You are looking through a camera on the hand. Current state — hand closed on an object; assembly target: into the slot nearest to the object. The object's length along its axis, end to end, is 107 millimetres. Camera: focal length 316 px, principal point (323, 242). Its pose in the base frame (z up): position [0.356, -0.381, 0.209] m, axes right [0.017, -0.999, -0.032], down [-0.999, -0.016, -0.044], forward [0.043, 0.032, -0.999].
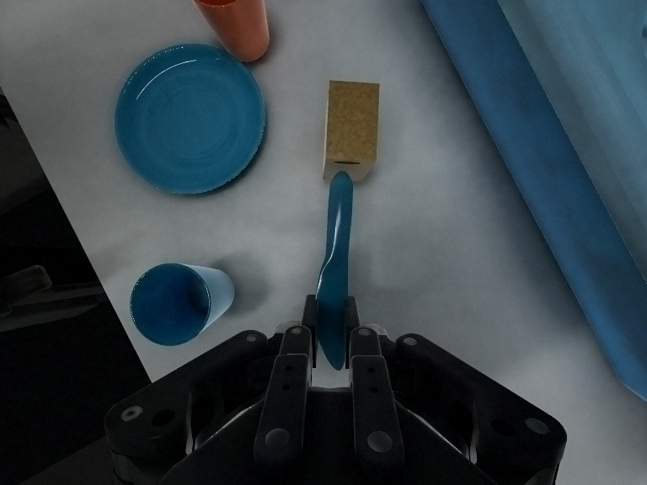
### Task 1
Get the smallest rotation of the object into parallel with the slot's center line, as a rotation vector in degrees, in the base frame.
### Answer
[0, -1, 1]

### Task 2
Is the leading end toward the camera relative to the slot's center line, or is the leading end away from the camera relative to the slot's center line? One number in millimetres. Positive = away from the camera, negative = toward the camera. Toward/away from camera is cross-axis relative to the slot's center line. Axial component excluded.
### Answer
5

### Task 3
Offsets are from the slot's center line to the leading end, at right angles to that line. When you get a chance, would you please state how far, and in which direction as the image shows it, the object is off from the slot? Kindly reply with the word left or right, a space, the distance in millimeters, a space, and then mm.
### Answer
left 2 mm

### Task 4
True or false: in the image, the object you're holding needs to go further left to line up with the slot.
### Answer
False

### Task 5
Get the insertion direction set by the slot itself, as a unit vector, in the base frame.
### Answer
[1.00, -0.03, 0.00]

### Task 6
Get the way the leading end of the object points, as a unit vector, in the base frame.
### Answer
[1.00, -0.04, -0.02]

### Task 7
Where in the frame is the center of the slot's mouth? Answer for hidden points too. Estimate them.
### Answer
(347, 162)

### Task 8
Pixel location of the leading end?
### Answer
(342, 171)

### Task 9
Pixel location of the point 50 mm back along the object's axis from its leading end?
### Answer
(337, 262)

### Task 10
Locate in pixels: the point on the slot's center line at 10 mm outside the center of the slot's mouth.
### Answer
(346, 181)

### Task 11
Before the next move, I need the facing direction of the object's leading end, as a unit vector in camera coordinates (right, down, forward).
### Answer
[0.06, -1.00, 0.06]

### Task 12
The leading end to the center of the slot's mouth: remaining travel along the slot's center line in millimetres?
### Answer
4 mm

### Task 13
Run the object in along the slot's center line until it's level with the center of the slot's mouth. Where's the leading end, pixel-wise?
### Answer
(342, 165)

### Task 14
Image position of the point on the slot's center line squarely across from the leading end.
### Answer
(347, 169)
